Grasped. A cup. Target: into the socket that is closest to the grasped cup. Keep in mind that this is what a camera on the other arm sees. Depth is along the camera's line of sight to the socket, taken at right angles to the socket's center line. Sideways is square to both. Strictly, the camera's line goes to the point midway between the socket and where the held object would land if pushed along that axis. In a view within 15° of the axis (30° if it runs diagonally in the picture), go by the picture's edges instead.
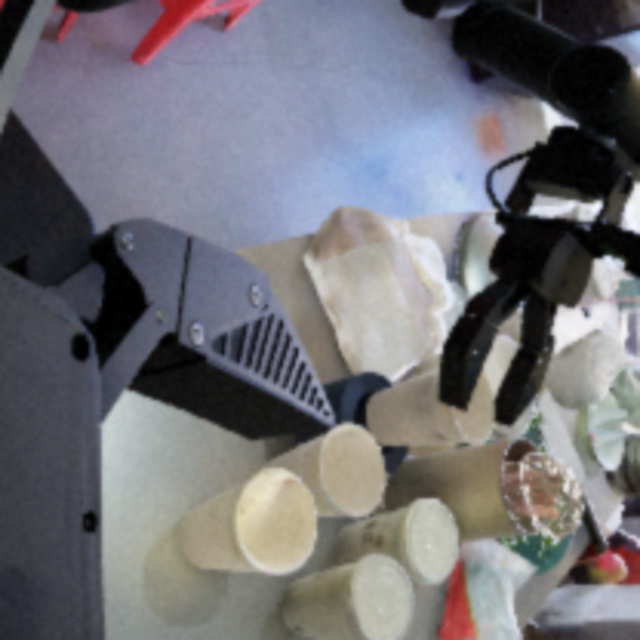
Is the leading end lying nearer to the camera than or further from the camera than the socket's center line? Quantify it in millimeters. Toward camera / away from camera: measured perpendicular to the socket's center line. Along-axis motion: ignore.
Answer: Unclear from this view: somewhere between 2 mm further and 21 mm further. A closer look or another angle would help.

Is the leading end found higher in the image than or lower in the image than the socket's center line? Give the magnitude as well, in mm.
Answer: Hard to tell from this view: somewhere between 11 mm higher and 2 mm lower. A closer look or another angle would help.
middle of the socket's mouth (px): (377, 423)
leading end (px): (382, 418)
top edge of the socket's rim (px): (370, 391)
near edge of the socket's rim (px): (355, 428)
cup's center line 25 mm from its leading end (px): (403, 414)

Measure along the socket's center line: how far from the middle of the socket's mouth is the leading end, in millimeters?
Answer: Can't tell exactly at this size: about 0 to 34 mm. A closer look would help.
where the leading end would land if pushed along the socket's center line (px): (380, 419)
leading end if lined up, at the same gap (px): (379, 422)
